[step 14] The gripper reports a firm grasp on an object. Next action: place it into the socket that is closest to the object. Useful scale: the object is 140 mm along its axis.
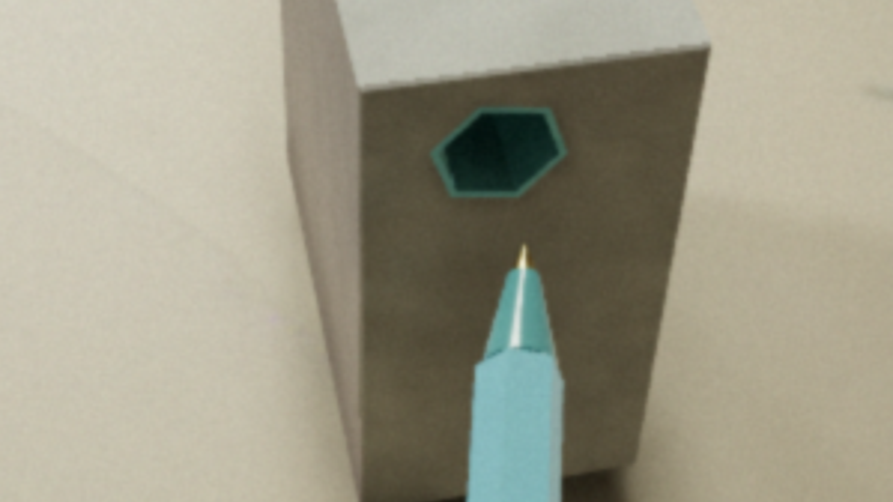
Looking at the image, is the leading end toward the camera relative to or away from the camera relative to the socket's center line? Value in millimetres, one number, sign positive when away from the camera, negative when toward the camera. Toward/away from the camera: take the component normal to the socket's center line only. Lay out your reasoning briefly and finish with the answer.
Leading end at [524, 246], socket at [499, 153]
Gap along the axis ≈ 16.5 mm
Pushed straight in, it lands at [485, 122]
Its miss has a component of 33.3 px toward the camera
Scale that way ≈ 6.65 px/mm
Offset = 33.3 / 6.65 = 5.0 mm
=> -5.0
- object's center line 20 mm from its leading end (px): [517, 432]
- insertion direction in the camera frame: [-0.28, -0.69, 0.67]
